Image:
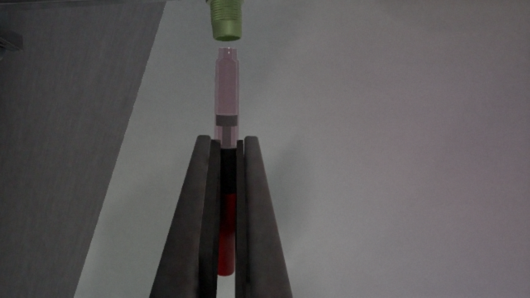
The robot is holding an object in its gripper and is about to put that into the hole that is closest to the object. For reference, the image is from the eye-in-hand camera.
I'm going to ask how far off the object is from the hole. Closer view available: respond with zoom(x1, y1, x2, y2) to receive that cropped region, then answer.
zoom(160, 0, 290, 130)
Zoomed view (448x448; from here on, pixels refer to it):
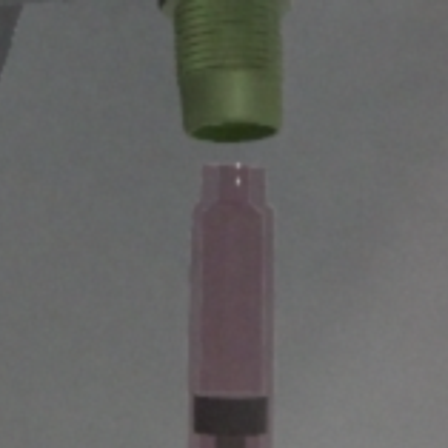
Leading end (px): (234, 165)
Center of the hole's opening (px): (233, 132)
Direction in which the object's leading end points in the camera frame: [0.03, -0.98, -0.17]
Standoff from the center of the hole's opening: 2 mm
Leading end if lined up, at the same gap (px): (235, 158)
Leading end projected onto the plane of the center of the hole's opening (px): (232, 140)
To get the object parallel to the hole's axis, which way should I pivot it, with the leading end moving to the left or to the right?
Left
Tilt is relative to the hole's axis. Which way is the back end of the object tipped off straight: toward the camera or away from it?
The back end is tipped away from the camera.
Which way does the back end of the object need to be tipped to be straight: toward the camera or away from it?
The back end needs to be tipped toward the camera.
